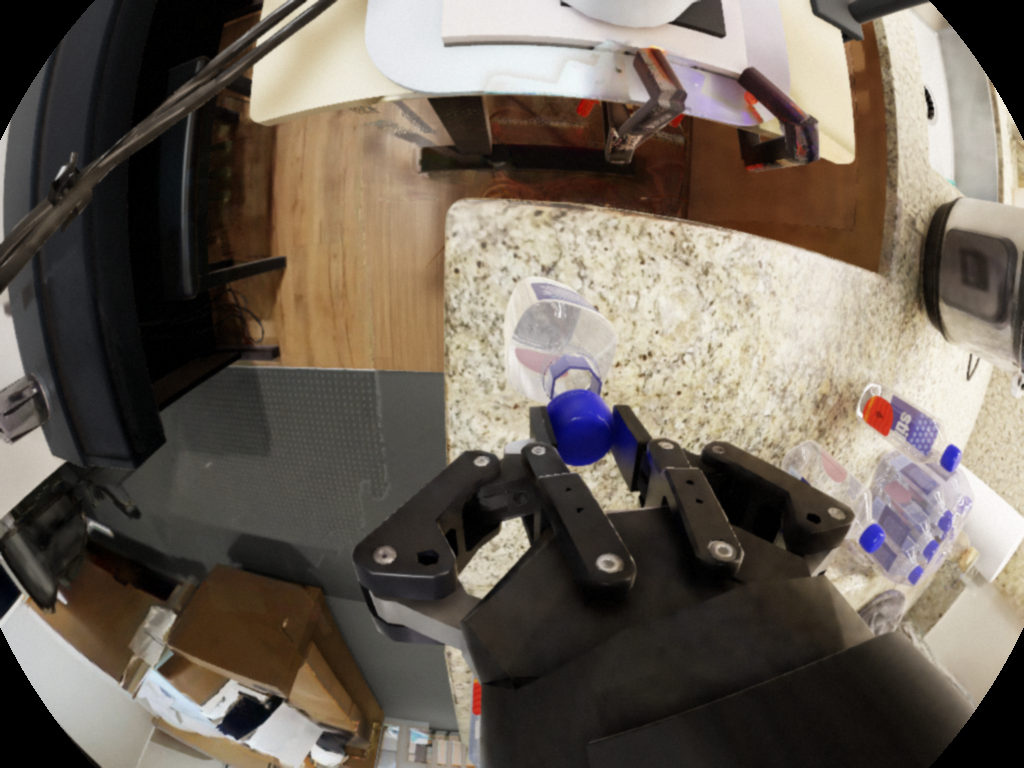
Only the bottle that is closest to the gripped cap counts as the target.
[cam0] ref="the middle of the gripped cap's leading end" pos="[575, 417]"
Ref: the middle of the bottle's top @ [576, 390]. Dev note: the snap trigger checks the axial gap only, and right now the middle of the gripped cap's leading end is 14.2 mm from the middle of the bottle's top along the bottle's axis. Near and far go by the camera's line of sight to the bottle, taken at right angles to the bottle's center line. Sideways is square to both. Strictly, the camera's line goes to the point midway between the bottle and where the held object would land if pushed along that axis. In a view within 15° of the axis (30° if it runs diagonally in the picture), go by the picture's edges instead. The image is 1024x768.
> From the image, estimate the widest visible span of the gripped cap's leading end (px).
67 px
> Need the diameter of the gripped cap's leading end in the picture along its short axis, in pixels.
56 px
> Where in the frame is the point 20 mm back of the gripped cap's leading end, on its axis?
[582, 442]
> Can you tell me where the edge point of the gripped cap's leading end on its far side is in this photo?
[585, 441]
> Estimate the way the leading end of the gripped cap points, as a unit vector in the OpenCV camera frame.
[-0.02, -0.46, 0.89]
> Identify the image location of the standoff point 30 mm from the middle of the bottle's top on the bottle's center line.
[588, 419]
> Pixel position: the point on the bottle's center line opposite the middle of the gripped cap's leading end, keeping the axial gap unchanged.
[581, 403]
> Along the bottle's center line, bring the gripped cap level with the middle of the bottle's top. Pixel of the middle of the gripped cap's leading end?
[570, 403]
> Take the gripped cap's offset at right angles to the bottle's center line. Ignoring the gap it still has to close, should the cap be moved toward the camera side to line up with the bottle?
Yes
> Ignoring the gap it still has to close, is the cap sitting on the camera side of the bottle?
No
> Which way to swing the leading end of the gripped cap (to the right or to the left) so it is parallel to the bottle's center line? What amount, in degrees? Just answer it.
left, 2 degrees
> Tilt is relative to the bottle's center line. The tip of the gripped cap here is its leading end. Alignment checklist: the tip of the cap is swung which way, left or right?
right
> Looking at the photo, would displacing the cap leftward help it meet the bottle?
No
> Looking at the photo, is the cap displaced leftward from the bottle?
Yes
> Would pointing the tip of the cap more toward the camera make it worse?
Yes
